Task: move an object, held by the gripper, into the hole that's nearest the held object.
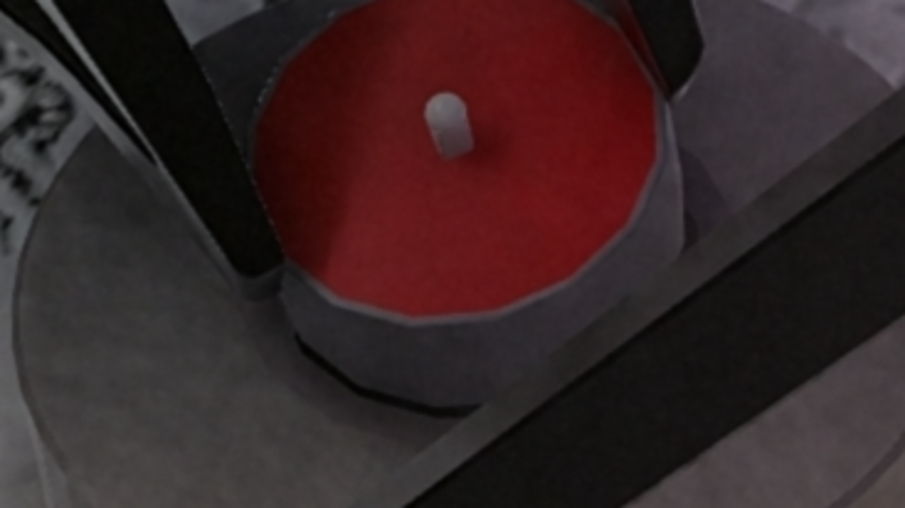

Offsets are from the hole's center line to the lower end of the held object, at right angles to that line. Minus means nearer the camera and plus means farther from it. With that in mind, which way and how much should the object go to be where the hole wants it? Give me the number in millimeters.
+2 mm
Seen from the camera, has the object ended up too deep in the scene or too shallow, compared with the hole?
Too shallow
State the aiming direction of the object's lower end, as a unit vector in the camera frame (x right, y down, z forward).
[0.16, 0.53, 0.83]
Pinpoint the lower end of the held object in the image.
(476, 227)
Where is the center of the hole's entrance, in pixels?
(487, 263)
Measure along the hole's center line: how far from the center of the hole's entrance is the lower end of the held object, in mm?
6 mm
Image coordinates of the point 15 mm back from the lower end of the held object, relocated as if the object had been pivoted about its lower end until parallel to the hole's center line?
(463, 106)
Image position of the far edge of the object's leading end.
(454, 57)
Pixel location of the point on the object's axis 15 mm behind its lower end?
(451, 135)
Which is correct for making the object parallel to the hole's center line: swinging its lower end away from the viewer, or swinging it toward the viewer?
Toward
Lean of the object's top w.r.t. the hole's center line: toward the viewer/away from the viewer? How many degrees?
12° toward
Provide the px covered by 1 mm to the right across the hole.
10.8
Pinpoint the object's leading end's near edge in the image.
(499, 406)
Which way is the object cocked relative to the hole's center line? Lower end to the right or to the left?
Right
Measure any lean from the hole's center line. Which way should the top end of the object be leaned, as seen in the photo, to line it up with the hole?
Right
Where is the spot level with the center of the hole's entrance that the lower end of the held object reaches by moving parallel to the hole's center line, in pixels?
(481, 276)
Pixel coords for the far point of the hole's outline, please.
(472, 118)
